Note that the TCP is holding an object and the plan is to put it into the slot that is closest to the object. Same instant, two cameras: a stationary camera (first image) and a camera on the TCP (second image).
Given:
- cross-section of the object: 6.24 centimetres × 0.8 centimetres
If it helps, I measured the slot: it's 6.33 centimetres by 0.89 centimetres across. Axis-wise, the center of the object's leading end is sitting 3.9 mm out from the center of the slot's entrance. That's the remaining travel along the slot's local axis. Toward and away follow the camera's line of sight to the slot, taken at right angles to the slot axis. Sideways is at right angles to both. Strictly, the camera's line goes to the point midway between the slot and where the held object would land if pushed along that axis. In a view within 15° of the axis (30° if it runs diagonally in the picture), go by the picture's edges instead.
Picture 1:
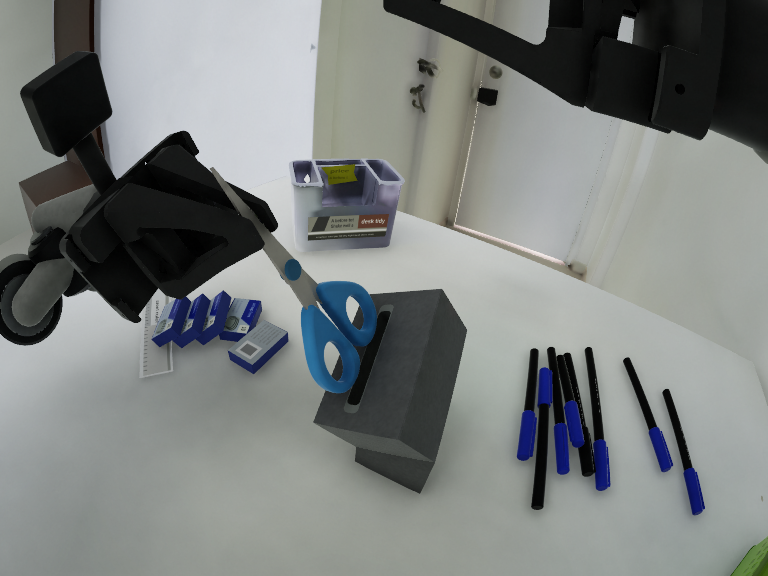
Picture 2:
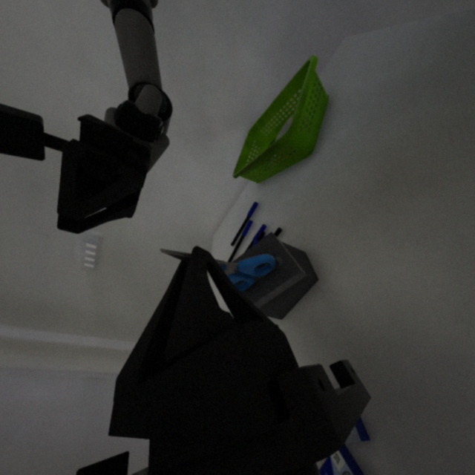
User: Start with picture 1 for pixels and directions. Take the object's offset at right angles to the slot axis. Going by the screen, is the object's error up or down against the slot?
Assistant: The error is down on the screen.

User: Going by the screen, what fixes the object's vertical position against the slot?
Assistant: Bring it higher

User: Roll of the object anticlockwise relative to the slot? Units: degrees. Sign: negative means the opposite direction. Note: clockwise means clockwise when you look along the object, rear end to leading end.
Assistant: 0

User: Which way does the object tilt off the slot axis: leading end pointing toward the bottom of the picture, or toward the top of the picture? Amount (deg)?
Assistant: down, 4°

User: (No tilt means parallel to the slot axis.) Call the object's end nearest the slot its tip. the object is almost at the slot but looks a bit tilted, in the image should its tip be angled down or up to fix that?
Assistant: its tip should be angled up.

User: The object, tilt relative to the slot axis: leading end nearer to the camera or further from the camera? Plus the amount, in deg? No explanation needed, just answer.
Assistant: further, 2°

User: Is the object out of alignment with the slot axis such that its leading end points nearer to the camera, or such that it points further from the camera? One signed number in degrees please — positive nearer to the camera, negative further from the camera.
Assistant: -2
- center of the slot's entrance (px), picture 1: [369, 355]
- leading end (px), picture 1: [361, 355]
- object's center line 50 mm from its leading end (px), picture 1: [316, 302]
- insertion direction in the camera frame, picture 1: [0.48, 0.61, 0.64]
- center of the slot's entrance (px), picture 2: [256, 276]
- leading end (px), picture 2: [258, 276]
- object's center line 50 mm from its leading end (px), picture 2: [235, 270]
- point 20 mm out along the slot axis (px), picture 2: [249, 274]
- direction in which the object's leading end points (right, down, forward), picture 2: [0.53, 0.29, 0.80]
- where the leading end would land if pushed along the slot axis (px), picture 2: [259, 277]
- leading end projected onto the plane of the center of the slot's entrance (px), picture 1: [365, 359]
